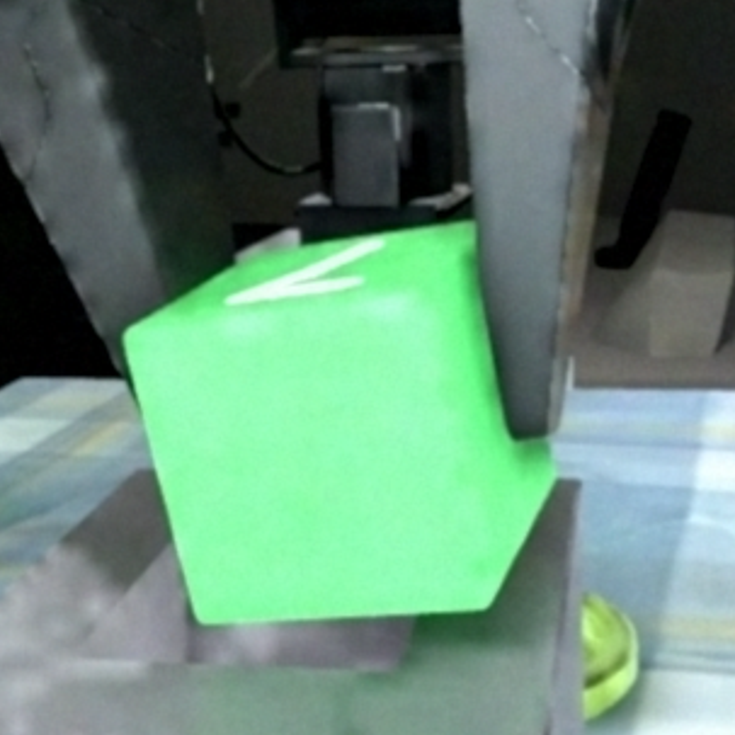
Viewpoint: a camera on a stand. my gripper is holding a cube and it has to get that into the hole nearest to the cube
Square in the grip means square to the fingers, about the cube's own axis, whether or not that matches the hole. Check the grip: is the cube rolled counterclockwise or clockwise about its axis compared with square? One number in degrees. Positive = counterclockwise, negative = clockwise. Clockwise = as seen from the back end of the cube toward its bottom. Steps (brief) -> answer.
Across its bottom, its midline runs from [258, 558] to [528, 539]
Square in the fingers, that would run from [251, 567] to [532, 530]
So it's rolled about 8° clockwise
Final answer: -8
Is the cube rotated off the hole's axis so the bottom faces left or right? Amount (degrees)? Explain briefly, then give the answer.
Bottom at [388, 549]
30 mm back along its center line: [324, 269]
If it were straight, that would be at [379, 261]
The difference has a component of 55.2 px left
At about 10.16 px/mm, that's 55.2 / 10.16 = 5.4 mm
Its back end leans asin(5.4 / 30) = 10° that way, so its bottom points right
Final answer: Right, 10°
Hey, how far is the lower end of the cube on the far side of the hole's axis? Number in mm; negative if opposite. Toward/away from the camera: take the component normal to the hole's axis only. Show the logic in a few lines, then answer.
Bottom at [388, 549], hole at [273, 594]
Gap along the axis ≈ 5.7 mm
Pushed straight in, it lands at [390, 601]
Its miss has a component of 13.6 px towards the camera
Scale that way ≈ 3.99 px/mm
Offset = 13.6 / 3.99 = 3.4 mm
Final answer: -3.4
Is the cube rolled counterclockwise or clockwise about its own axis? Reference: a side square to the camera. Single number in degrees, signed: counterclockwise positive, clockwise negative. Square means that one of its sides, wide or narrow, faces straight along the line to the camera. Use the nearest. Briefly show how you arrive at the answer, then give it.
Across its bottom, its midline runs from [258, 558] to [528, 539]
Square to the camera, that would run from [245, 585] to [529, 514]
So it's rolled about 24° clockwise
Final answer: -24
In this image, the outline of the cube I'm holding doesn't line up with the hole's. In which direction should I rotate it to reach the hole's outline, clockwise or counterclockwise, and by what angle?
Counterclockwise, 9°.
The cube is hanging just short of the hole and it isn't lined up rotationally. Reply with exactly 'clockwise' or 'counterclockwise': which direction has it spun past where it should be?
clockwise
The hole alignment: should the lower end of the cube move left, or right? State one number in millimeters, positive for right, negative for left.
-12.1
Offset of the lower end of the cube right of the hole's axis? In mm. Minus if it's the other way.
12.1
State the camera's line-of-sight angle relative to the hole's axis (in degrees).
66°
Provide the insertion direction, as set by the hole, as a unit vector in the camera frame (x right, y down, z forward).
[0.02, 0.98, 0.18]
